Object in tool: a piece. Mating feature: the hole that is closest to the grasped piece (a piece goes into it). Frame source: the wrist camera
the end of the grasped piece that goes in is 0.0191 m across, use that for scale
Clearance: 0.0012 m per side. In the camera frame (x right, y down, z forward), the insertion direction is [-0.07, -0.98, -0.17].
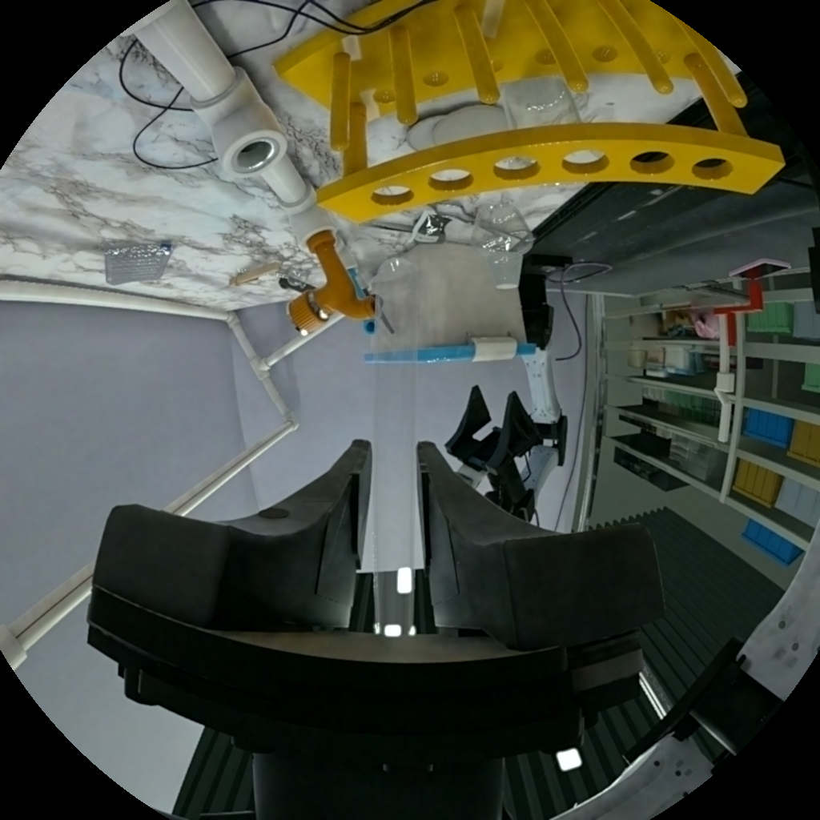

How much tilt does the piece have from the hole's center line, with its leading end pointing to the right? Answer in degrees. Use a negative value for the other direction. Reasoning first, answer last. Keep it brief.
Leading end at (397, 260)
50 mm back along its center line: (395, 358)
If it were straight, that would be at (404, 359)
The difference has a component of 8.7 px to the left
At about 2.12 px/mm, that's 8.7 / 2.12 = 4.1 mm
Its back end leans asin(4.1 / 50) = 5° that way, so its leading end points to the right
Answer: +5

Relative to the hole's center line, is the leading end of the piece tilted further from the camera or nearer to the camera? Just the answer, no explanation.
further

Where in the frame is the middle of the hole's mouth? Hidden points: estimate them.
(392, 196)

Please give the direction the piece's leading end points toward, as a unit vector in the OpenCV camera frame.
[0.01, -1.00, 0.03]

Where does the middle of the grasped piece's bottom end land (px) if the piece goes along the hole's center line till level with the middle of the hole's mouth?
(393, 196)
